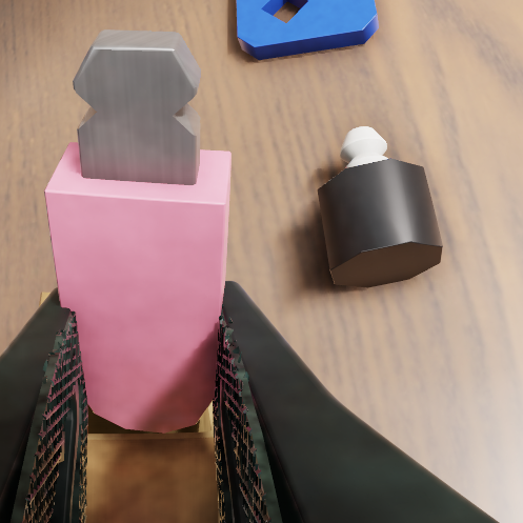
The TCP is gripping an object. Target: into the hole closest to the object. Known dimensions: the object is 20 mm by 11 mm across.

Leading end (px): [150, 403]
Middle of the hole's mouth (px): [145, 407]
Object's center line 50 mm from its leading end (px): [138, 115]
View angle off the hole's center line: 43 degrees
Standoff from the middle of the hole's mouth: 8.5 mm
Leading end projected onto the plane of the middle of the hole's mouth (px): [149, 438]

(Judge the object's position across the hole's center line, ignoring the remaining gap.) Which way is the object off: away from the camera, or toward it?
toward

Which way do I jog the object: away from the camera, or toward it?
away

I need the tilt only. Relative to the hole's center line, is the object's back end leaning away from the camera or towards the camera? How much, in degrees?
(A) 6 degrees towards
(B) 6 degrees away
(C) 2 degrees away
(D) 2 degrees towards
A

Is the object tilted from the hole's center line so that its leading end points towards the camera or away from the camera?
Away

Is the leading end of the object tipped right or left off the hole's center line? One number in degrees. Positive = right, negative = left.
3

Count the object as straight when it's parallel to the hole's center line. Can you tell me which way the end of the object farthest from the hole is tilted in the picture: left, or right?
Left

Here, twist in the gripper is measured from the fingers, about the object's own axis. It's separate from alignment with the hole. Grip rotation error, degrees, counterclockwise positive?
-10°

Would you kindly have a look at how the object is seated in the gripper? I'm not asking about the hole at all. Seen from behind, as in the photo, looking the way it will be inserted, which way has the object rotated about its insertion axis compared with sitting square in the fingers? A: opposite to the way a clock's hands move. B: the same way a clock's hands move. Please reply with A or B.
B

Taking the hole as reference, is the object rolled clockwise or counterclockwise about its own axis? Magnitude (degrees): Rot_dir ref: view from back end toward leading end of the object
Clockwise, 12 degrees

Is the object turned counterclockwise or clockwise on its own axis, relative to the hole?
Clockwise

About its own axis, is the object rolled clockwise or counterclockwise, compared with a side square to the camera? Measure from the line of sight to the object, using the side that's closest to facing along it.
Clockwise
